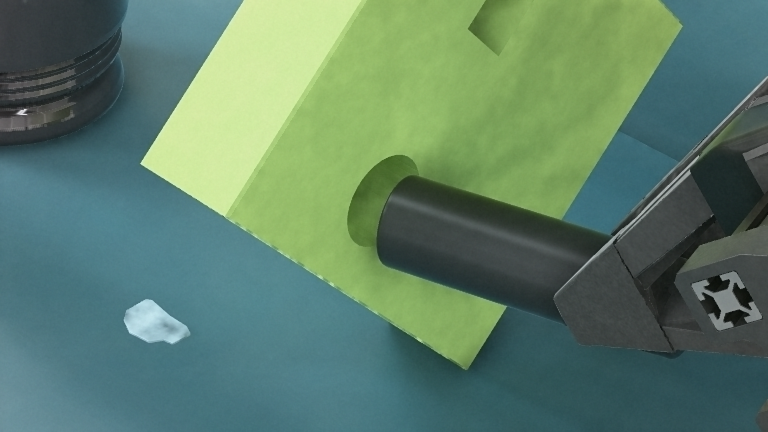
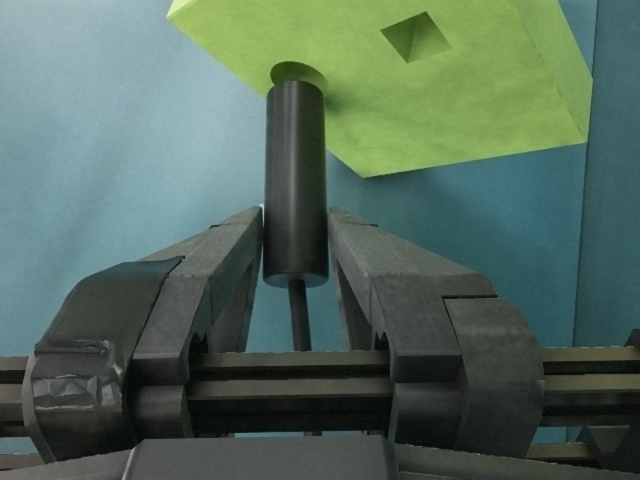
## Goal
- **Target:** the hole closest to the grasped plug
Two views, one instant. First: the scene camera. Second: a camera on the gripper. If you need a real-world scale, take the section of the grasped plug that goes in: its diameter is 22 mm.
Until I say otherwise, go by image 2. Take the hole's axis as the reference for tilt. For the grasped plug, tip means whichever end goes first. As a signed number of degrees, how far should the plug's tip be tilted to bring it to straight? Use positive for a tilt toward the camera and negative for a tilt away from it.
+5°
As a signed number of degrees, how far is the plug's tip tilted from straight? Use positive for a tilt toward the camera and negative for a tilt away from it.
-5°
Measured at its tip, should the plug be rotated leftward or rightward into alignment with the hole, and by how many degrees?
Rightward, 15°
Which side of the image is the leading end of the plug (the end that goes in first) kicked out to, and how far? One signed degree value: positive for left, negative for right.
15°
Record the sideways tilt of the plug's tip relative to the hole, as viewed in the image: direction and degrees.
Left, 15°
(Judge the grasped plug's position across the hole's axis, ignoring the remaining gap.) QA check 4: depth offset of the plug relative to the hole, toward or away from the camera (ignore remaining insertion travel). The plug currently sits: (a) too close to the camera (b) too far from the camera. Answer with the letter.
b
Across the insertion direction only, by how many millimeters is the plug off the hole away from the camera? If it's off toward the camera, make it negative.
+2.4 mm
